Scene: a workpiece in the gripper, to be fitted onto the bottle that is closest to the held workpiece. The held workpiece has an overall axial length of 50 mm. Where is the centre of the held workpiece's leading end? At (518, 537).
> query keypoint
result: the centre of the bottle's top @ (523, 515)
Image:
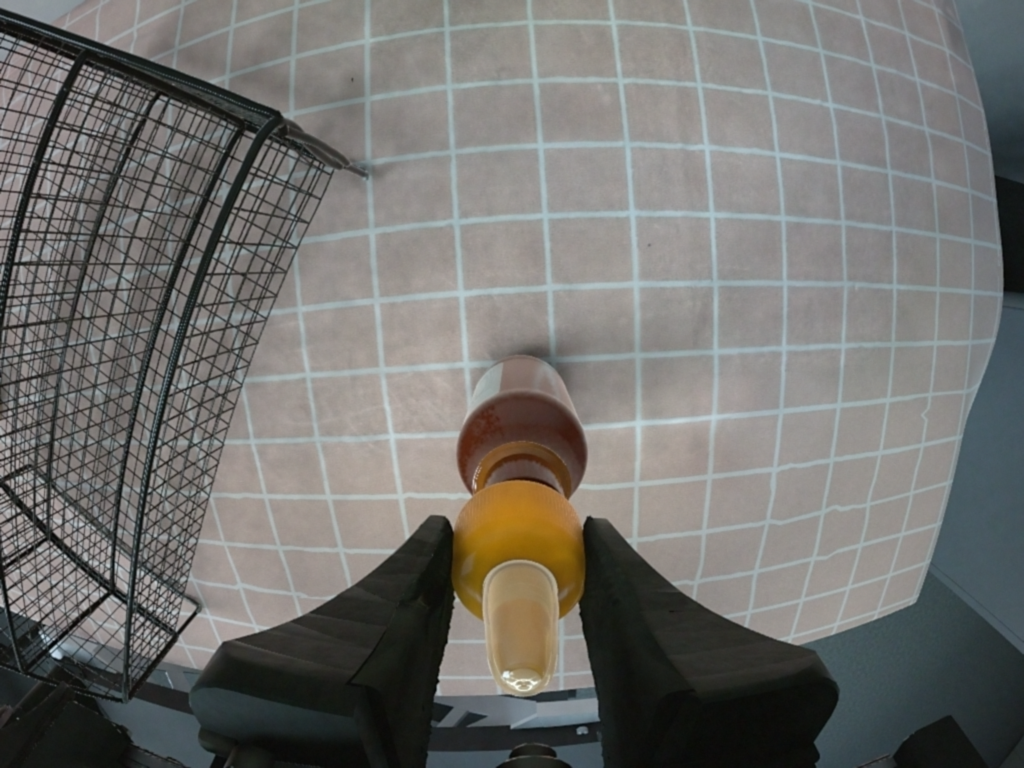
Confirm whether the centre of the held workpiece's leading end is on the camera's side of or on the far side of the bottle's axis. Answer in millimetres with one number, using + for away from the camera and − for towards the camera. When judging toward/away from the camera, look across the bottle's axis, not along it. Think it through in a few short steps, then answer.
Leading end at (518, 537), bottle at (523, 515)
Gap along the axis ≈ 16.7 mm
Pushed straight on, it lands at (517, 507)
Its miss has a component of 8.5 px towards the camera
Scale that way ≈ 3.1 px/mm
Offset = 8.5 / 3.1 = 2.7 mm
Final answer: -2.7
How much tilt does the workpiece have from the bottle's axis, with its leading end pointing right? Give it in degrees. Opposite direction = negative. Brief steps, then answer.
Leading end at (518, 537)
30 mm back along its center line: (517, 612)
If it were straight, that would be at (518, 613)
The difference has a component of 0.6 px left
At about 5.1 px/mm, that's 0.6 / 5.1 = 0.1 mm
Its back end leans asin(0.1 / 30) = 0° that way
Final answer: 0
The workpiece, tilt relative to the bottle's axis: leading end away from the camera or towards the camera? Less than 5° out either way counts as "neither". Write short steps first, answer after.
If it were straight, the workpiece would be seen about 31° from end-on
It's seen about 30° from end-on
Its back end leans 31 - 30 = 1° towards the camera, so its leading end points away from the camera
Final answer: neither
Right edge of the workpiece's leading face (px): (582, 535)
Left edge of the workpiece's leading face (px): (454, 537)
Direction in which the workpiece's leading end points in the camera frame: [0.01, -0.21, 0.98]
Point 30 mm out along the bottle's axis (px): (525, 576)
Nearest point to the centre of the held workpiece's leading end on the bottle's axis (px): (524, 546)
